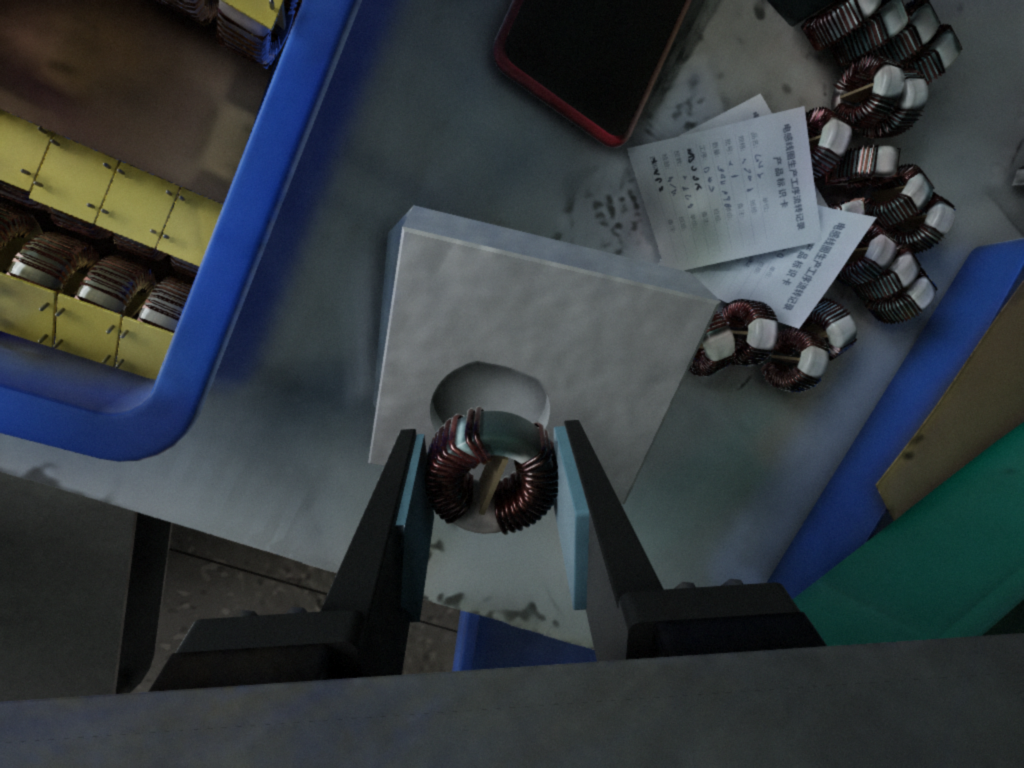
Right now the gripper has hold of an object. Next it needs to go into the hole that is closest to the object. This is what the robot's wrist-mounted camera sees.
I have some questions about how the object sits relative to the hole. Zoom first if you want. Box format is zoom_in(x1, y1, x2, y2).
zoom_in(370, 290, 640, 560)
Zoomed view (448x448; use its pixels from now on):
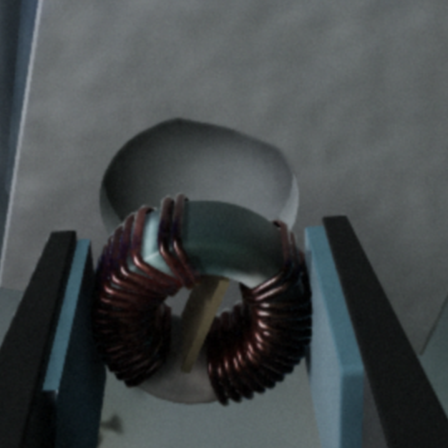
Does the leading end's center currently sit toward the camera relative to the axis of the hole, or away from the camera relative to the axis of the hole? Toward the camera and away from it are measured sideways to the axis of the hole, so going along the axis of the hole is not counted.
toward
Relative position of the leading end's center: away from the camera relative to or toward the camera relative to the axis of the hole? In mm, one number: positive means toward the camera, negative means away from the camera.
5.5
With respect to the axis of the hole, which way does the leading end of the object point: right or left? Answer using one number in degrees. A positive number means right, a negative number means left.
0
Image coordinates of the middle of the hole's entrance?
(199, 203)
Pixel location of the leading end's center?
(202, 269)
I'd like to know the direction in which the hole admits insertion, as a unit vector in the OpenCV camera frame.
[-0.05, -0.51, 0.86]
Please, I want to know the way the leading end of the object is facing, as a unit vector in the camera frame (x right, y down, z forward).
[-0.05, -0.52, 0.85]
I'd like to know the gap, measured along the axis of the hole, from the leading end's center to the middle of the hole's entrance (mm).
29.1 mm
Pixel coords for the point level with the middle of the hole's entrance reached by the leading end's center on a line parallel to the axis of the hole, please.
(200, 181)
